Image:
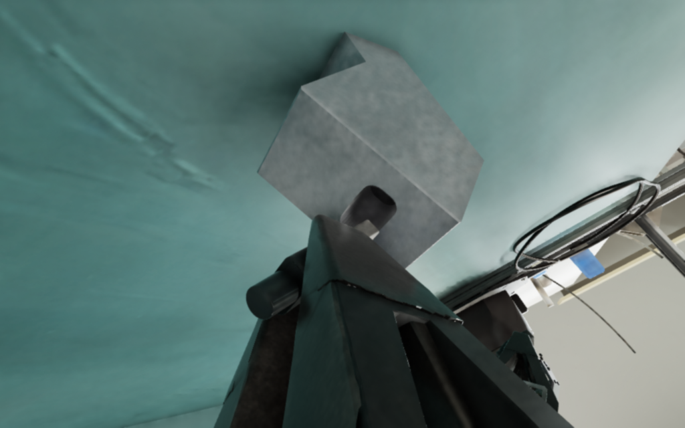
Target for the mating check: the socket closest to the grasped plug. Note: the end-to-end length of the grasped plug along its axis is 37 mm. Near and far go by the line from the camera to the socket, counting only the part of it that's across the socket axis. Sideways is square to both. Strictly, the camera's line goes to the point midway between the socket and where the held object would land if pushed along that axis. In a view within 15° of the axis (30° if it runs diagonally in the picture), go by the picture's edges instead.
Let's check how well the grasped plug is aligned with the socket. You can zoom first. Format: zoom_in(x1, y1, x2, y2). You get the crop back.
zoom_in(150, 118, 460, 428)
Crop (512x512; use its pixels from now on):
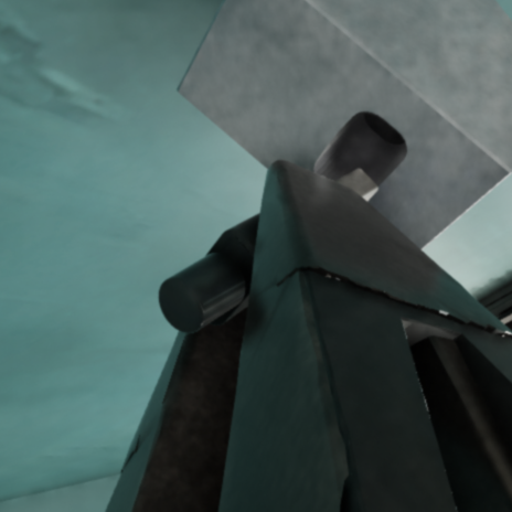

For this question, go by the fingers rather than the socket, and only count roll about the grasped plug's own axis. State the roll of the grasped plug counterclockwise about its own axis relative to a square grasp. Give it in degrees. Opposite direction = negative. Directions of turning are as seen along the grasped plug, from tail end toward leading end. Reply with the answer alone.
1

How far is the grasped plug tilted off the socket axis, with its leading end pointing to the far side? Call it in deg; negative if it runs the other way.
7

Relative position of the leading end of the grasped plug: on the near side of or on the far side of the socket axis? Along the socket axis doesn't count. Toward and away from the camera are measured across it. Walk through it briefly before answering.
Leading end at (347, 202), socket at (357, 160)
Gap along the axis ≈ 2.9 mm
Pushed straight in, it lands at (354, 192)
Its miss has a component of 27.7 px to the far side
Scale that way ≈ 5.05 px/mm
Offset = 27.7 / 5.05 = 5.5 mm
Answer: Far side

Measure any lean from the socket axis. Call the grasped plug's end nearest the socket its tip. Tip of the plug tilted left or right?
Right

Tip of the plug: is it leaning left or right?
Right.

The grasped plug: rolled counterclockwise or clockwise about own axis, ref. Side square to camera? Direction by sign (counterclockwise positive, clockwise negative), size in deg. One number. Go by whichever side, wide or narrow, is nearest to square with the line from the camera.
14

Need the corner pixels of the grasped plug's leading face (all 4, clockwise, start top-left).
(359, 166), (379, 188), (336, 235), (317, 215)

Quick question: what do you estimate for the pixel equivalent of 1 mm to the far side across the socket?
5.2

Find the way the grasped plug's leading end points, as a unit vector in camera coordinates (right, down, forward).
[0.52, -0.24, 0.82]

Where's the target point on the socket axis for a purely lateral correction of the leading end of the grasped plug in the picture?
(350, 169)

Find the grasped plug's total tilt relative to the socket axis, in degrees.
14°
